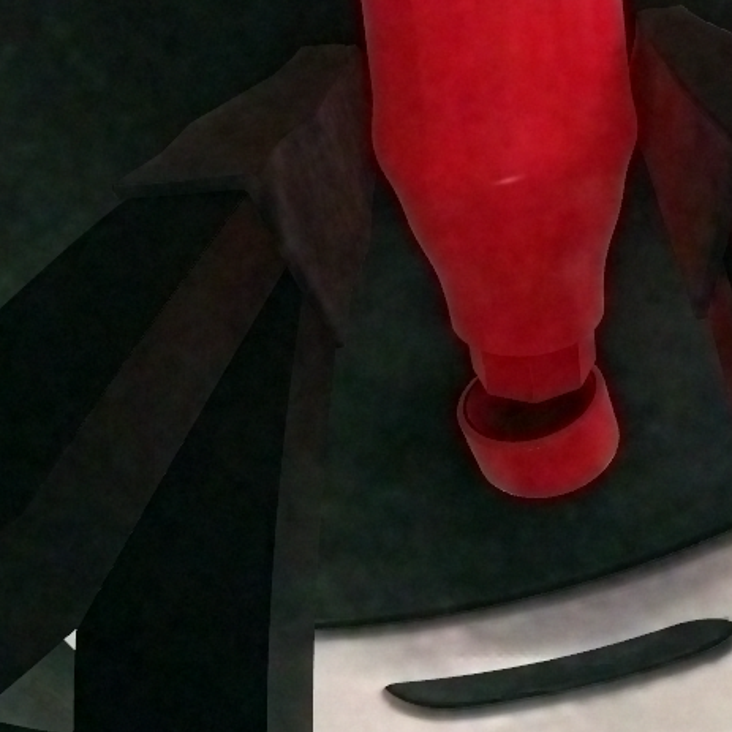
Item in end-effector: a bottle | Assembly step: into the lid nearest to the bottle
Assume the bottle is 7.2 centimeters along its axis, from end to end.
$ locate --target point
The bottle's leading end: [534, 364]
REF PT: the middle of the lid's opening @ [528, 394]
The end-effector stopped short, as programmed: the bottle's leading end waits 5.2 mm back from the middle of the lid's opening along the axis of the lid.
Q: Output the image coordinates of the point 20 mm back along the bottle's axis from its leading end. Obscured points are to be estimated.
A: [518, 236]
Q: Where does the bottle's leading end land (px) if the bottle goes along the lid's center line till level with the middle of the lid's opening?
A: [544, 392]
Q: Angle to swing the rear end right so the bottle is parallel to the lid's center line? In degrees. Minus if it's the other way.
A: -9
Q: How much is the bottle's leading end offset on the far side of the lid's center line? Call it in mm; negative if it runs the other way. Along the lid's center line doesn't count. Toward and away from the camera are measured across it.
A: -0.5
